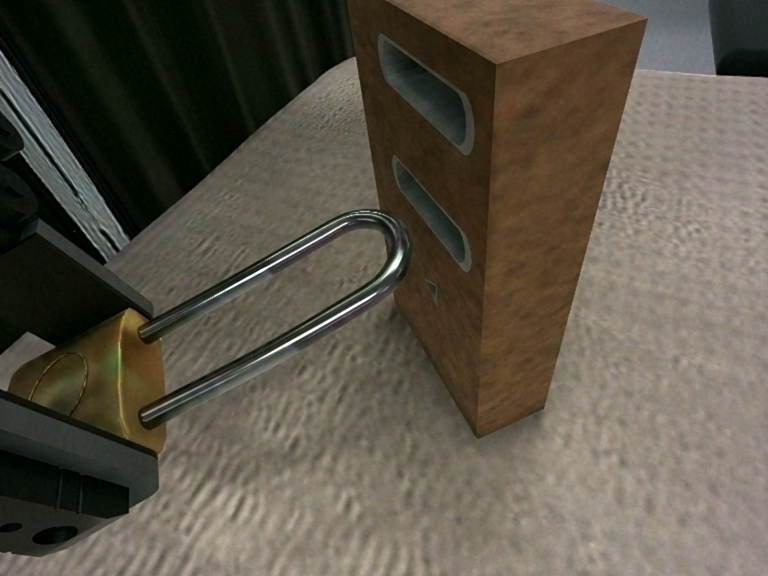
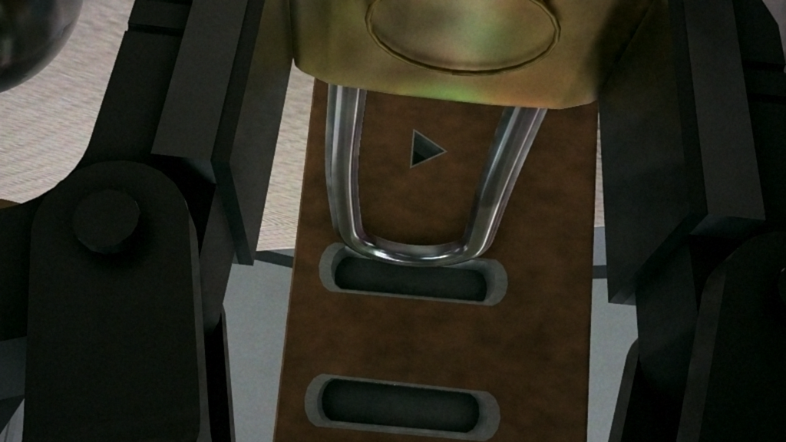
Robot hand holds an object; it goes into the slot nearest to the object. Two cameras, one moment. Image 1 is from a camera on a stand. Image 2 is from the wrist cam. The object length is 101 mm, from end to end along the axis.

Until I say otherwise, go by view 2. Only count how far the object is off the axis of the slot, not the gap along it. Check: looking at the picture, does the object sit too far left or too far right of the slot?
Too far left

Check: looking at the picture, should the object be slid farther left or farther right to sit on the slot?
Farther right

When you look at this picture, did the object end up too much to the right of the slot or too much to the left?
left

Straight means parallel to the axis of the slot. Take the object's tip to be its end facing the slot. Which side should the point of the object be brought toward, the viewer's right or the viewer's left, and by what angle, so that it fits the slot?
The viewer's right, 3°

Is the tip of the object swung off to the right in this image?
No.

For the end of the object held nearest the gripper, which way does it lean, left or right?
right

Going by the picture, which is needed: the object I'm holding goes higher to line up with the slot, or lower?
lower

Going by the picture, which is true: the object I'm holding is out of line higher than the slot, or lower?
higher

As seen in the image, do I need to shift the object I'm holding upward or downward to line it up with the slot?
downward

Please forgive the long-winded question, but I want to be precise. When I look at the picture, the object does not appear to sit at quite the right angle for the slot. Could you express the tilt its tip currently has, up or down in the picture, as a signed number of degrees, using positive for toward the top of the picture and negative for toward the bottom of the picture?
-13°

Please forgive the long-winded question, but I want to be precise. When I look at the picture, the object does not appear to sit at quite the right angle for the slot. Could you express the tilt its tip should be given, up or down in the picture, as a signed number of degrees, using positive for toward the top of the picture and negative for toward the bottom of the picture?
+13°

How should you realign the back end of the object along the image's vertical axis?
Tilt it down
